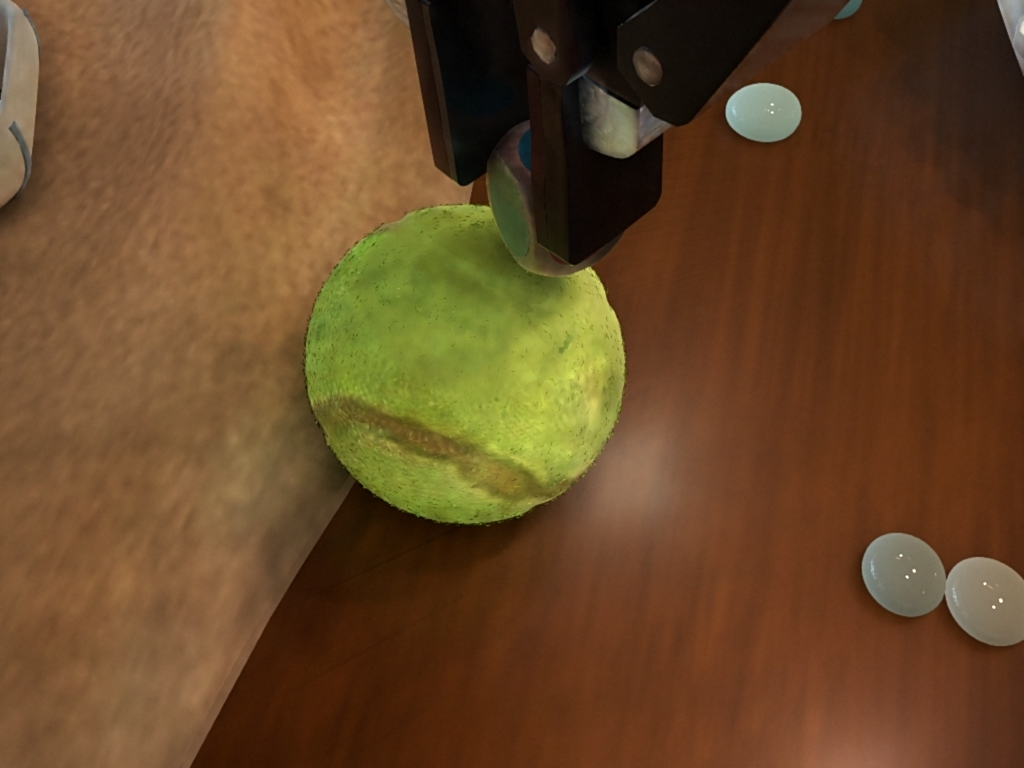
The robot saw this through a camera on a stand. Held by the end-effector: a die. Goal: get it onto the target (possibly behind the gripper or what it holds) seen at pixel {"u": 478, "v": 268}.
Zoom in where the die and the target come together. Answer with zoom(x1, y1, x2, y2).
zoom(400, 90, 720, 410)
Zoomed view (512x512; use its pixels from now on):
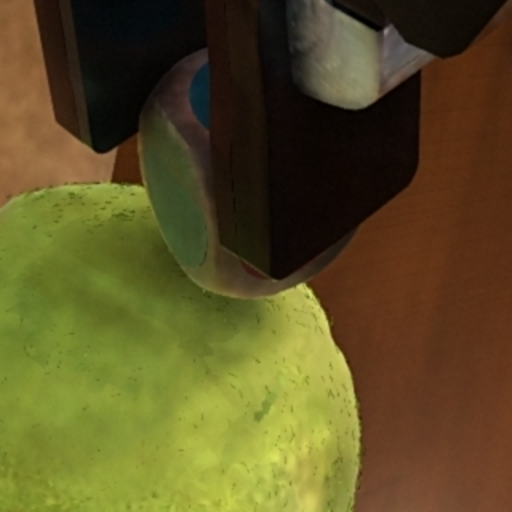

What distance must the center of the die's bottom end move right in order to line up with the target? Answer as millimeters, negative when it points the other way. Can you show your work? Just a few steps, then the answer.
Lower end at (247, 234), target at (125, 285)
Gap along the axis ≈ 5.6 mm
Pushed straight on, it lands at (239, 265)
Its miss has a component of 108.2 px right
Scale that way ≈ 8.9 px/mm
Offset = 108.2 / 8.9 = 12.2 mm
Answer: -12.2

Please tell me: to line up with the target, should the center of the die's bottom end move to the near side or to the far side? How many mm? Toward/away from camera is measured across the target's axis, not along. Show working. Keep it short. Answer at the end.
Lower end at (247, 234), target at (125, 285)
Gap along the axis ≈ 5.6 mm
Pushed straight on, it lands at (239, 265)
Its miss has a component of 42.3 px to the far side
Scale that way ≈ 6.99 px/mm
Offset = 42.3 / 6.99 = 6.1 mm
Answer: 6.1 mm to the near side

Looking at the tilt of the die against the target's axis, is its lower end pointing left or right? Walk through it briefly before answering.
Lower end at (247, 234)
10 mm back along its center line: (245, 166)
If it were straight, that would be at (261, 174)
The difference has a component of 17.2 px left
At about 9.4 px/mm, that's 17.2 / 9.4 = 1.8 mm
Its back end leans asin(1.8 / 10) = 10° that way, so its lower end points right
Answer: Right
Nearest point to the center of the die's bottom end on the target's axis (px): (130, 254)
